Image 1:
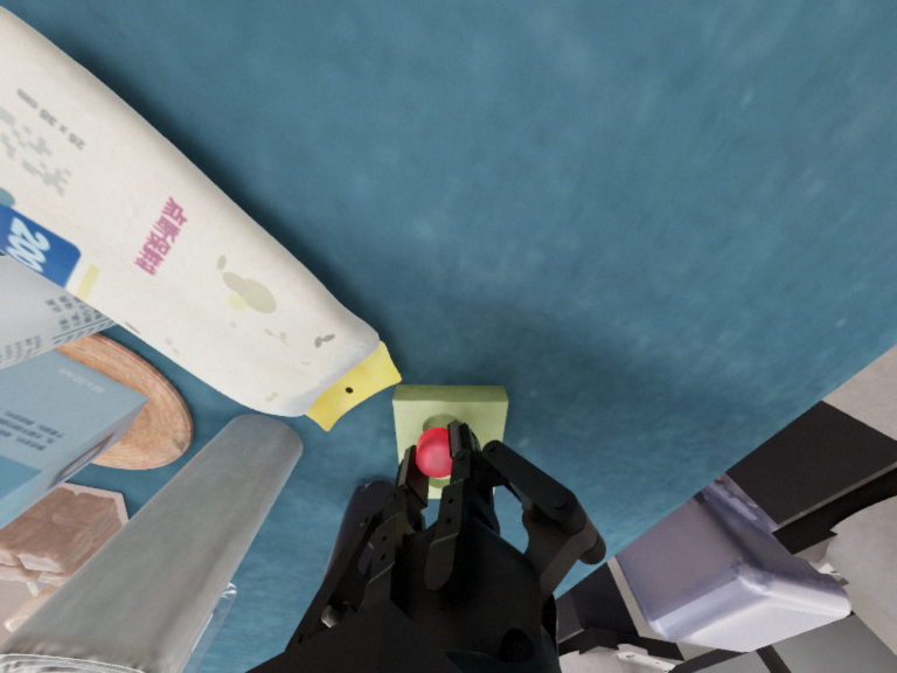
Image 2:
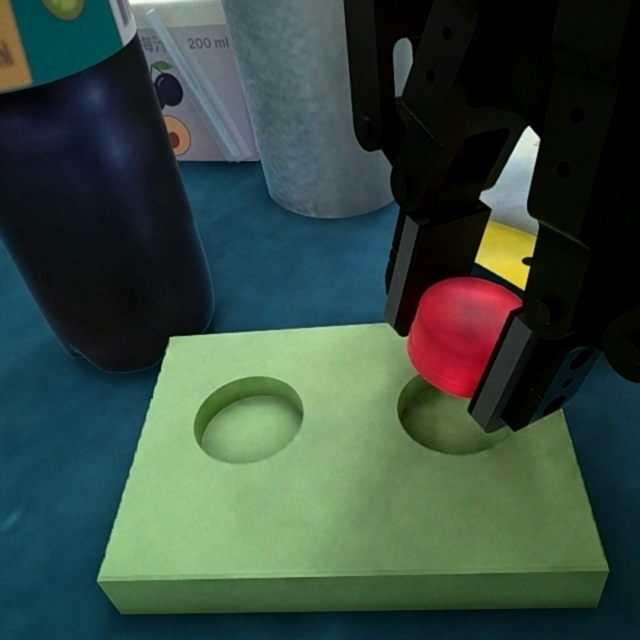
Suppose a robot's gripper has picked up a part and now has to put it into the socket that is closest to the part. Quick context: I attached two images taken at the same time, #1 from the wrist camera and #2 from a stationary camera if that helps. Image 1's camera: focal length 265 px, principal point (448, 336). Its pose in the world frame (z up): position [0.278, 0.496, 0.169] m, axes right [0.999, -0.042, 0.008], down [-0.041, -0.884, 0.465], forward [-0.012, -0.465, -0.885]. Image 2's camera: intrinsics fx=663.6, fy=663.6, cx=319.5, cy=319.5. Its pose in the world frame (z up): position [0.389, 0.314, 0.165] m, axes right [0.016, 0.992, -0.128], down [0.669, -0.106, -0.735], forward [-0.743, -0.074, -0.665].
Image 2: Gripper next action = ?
Swing the part's tail end 14 degrees to the left, pivoting on its leading end. Move the part 2.0 mm to the left and 3.4 mm toward the viewer. Then guide it straight in.
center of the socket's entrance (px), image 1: (442, 429)
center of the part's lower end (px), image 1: (438, 445)
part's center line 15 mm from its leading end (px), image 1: (438, 460)
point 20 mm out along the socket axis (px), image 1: (442, 451)
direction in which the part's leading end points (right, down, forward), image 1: [-0.03, -0.25, 0.97]
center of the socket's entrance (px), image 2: (455, 407)
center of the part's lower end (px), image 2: (463, 354)
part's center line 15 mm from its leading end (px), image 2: (478, 313)
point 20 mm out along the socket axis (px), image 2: (455, 357)
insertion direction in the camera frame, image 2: [0.13, 0.74, 0.67]
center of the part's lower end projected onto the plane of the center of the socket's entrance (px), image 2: (462, 398)
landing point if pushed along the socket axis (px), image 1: (438, 427)
